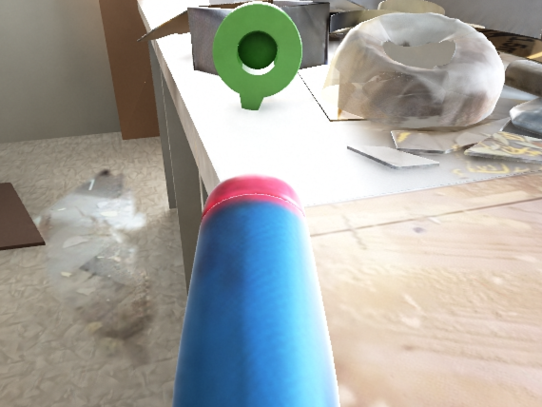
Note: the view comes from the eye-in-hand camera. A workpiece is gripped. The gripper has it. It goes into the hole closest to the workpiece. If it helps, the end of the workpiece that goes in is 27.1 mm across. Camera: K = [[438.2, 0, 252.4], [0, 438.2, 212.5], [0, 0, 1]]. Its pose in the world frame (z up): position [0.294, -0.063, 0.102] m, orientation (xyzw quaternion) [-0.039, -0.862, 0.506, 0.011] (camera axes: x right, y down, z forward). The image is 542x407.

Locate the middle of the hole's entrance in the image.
[257, 53]

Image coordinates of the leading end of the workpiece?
[253, 198]

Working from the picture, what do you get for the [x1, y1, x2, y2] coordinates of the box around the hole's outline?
[236, 30, 278, 74]

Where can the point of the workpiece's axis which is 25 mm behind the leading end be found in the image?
[254, 276]

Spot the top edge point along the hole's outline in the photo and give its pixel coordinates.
[257, 30]

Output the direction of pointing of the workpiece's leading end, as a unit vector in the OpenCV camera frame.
[-0.01, -0.72, 0.70]

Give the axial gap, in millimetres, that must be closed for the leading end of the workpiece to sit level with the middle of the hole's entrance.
Hard to tell when looking along the axis: about 245 to 282 mm. A look from the side would settle it.

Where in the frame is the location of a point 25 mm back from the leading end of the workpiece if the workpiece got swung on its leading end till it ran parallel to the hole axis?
[252, 252]

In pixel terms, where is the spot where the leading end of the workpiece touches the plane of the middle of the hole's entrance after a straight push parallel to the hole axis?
[257, 47]

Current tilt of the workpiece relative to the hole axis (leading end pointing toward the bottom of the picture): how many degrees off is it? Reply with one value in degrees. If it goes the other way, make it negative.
-17

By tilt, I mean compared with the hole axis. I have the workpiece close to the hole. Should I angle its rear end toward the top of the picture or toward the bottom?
Top

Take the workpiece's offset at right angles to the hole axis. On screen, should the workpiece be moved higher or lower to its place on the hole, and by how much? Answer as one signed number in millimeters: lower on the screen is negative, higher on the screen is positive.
-4.4 mm

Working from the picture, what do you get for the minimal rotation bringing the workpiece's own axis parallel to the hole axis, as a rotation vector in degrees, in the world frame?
[16, -2, -1]

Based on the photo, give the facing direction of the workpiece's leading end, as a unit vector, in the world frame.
[-0.07, -0.96, 0.28]

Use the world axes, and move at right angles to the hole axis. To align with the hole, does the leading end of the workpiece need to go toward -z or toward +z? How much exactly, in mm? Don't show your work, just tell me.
4.4 mm -z
